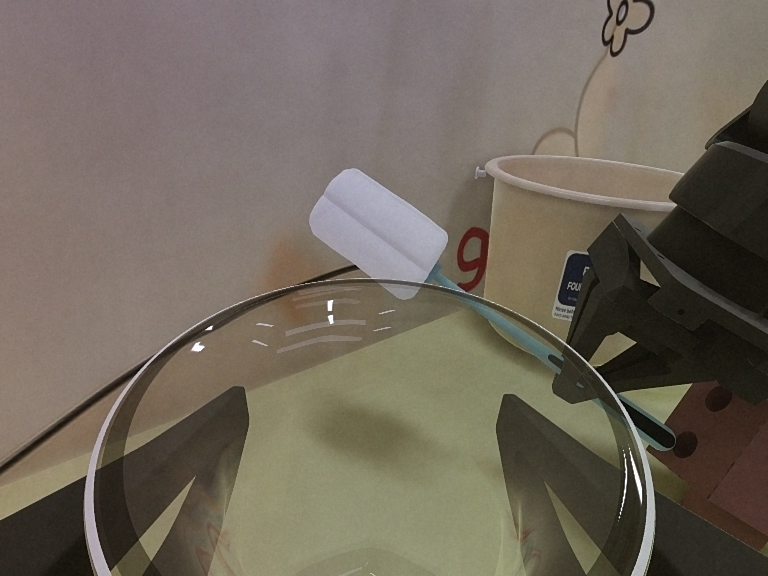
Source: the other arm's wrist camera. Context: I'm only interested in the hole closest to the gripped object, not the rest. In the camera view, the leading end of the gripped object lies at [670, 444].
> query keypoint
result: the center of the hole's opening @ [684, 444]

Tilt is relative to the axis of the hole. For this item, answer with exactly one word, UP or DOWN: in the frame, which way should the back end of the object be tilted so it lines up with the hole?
DOWN
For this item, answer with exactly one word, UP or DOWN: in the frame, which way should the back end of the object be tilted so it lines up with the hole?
DOWN
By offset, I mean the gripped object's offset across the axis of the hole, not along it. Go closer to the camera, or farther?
Farther.
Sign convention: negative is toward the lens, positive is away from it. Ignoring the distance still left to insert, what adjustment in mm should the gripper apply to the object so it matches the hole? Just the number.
1
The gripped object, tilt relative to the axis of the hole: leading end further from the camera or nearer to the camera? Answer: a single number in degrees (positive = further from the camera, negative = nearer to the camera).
2
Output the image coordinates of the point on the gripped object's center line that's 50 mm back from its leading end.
[603, 396]
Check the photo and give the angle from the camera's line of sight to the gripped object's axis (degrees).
50°
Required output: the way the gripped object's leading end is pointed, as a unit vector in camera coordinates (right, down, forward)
[0.81, 0.58, 0.00]
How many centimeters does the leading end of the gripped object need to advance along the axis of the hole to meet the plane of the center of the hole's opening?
0.8 cm
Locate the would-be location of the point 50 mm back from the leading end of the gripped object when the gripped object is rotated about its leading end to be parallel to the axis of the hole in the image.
[599, 401]
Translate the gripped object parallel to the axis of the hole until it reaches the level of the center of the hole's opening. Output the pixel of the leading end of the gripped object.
[682, 451]
